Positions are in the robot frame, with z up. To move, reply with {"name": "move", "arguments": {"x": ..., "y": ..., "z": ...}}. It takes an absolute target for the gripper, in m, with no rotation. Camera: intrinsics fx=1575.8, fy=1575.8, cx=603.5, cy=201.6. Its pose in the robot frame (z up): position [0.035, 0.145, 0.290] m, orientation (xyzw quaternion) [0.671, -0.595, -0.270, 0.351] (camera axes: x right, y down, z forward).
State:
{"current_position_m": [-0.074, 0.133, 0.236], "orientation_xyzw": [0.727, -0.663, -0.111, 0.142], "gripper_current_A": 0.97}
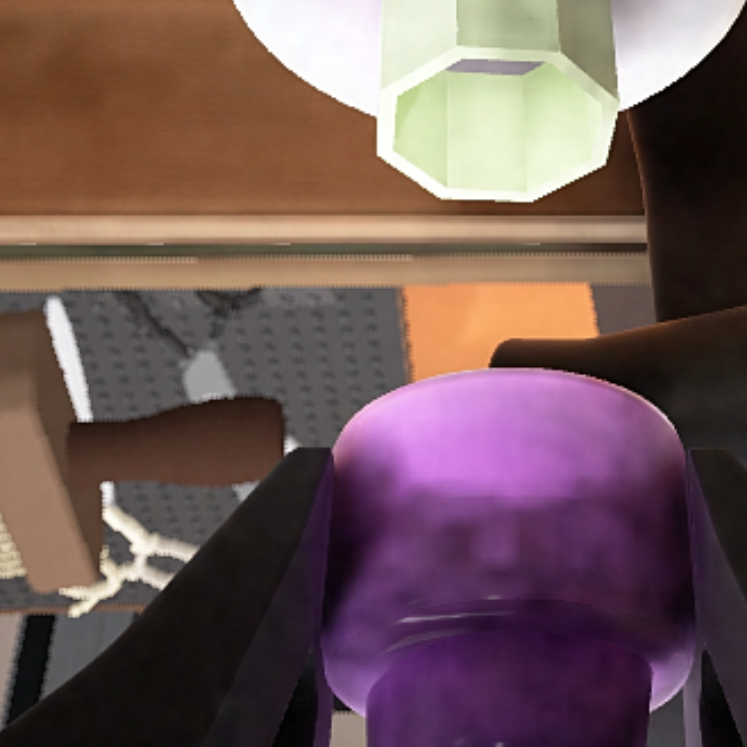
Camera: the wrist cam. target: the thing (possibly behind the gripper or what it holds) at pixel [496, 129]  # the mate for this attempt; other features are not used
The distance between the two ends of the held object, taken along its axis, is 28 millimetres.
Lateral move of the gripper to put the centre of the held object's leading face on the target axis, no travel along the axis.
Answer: {"name": "move", "arguments": {"x": -0.071, "y": 0.134, "z": 0.236}}
